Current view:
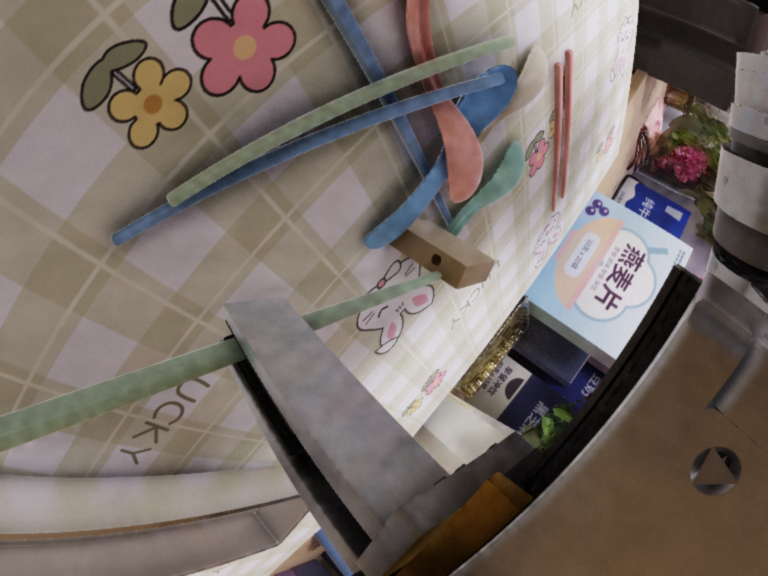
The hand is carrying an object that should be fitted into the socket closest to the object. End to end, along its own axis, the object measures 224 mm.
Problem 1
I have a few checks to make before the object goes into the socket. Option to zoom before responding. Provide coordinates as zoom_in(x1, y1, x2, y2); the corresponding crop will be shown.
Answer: zoom_in(380, 220, 480, 320)
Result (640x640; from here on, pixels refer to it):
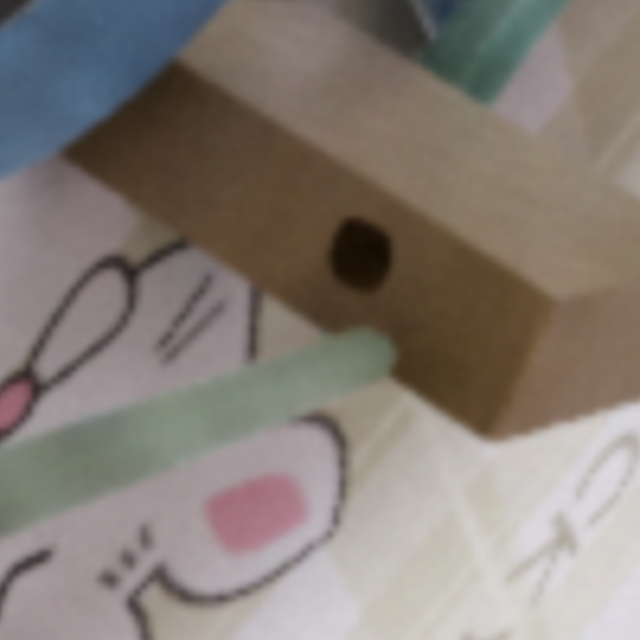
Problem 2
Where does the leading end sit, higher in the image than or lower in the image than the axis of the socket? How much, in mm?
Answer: lower, 9.0 mm
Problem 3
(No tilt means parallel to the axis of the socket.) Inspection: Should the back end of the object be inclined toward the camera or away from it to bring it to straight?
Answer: The back end should be inclined 3° away from the camera.
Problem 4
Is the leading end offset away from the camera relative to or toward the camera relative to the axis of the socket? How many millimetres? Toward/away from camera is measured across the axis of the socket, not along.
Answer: toward, 1.1 mm
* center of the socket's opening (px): x=360, y=255
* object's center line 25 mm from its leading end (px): x=229, y=407
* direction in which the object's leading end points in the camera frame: [0.59, -0.20, 0.78]
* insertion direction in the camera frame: [0.65, -0.14, 0.75]
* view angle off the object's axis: 30°
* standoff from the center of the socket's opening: 2.3 mm
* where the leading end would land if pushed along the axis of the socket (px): x=388, y=350
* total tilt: 5°
